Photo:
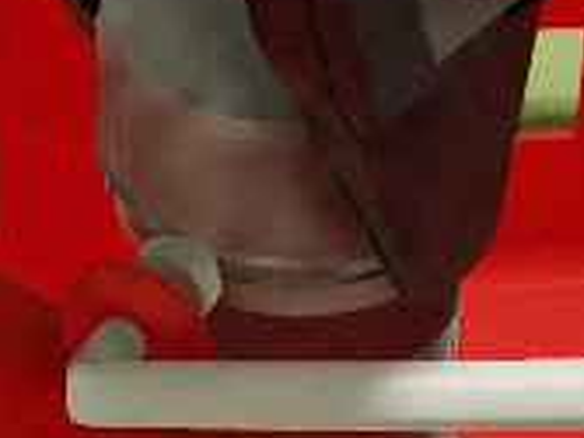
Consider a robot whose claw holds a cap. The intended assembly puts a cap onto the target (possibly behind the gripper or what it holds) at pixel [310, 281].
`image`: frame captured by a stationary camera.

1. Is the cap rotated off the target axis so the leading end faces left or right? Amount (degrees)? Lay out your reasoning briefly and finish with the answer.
Leading end at (309, 180)
10 mm back along its center line: (302, 79)
If it were straight, that would be at (316, 71)
The difference has a component of 13.6 px left
At about 13.95 px/mm, that's 13.6 / 13.95 = 1.0 mm
Its tail end leans asin(1.0 / 10) = 6° that way, so its leading end points right
Answer: right, 6°
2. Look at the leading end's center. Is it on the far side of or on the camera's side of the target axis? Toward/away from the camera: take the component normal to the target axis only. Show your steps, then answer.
Leading end at (309, 180), target at (310, 281)
Gap along the axis ≈ 7.0 mm
Pushed straight on, it lands at (305, 256)
Its miss has a component of 24.8 px away from the camera
Scale that way ≈ 8.6 px/mm
Offset = 24.8 / 8.6 = 2.9 mm
Answer: far side
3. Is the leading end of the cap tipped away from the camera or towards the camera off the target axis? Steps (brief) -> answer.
If it were straight, the cap would be seen about 52° from end-on
It's seen about 46° from end-on
Its tail end leans 52 - 46 = 6° towards the camera, so its leading end points away from the camera
Answer: away
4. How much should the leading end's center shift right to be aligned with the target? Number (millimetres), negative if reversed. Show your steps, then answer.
Leading end at (309, 180), target at (310, 281)
Gap along the axis ≈ 7.0 mm
Pushed straight on, it lands at (305, 256)
Its miss has a component of 6.8 px left
Scale that way ≈ 13.73 px/mm
Offset = 6.8 / 13.73 = 0.5 mm
Answer: 0.5
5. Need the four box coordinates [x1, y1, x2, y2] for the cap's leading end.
[112, 45, 508, 320]
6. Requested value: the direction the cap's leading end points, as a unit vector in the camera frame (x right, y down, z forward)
[0.06, 0.72, 0.69]
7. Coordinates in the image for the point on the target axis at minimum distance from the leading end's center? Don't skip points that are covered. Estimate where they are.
(315, 205)
